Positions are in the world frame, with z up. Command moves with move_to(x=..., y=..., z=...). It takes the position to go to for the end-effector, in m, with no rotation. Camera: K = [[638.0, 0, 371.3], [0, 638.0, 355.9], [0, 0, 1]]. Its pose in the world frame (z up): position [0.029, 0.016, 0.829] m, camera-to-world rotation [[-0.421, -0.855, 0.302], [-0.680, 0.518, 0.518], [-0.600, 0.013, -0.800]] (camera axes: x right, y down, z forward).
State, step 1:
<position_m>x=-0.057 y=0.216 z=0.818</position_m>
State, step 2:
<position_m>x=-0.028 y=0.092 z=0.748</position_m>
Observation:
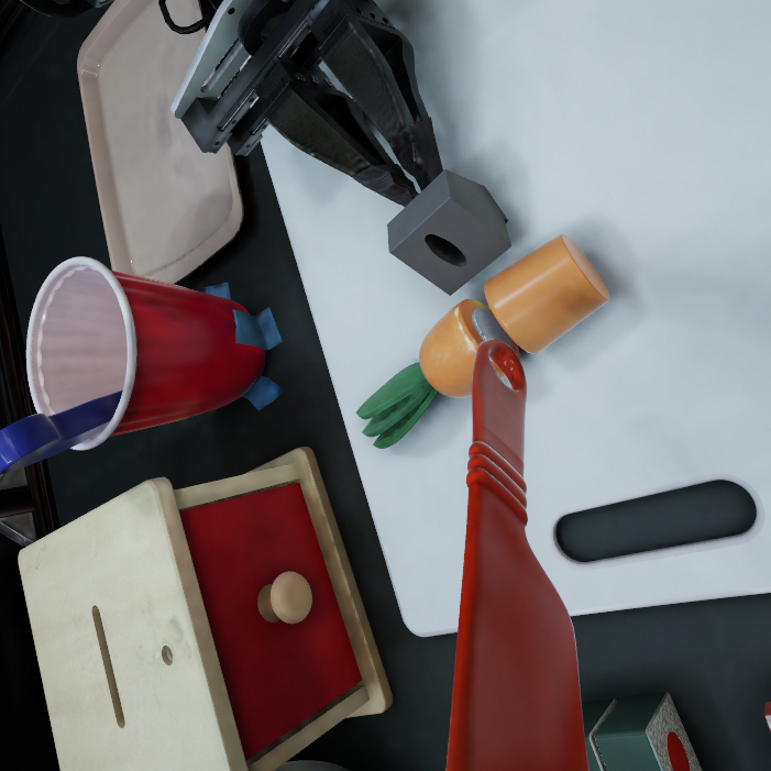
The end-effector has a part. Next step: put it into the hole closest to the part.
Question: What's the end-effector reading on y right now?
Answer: 0.092 m
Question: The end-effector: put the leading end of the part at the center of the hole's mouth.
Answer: move_to(x=0.030, y=0.106, z=0.713)
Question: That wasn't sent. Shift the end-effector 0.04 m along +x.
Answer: move_to(x=0.012, y=0.092, z=0.748)
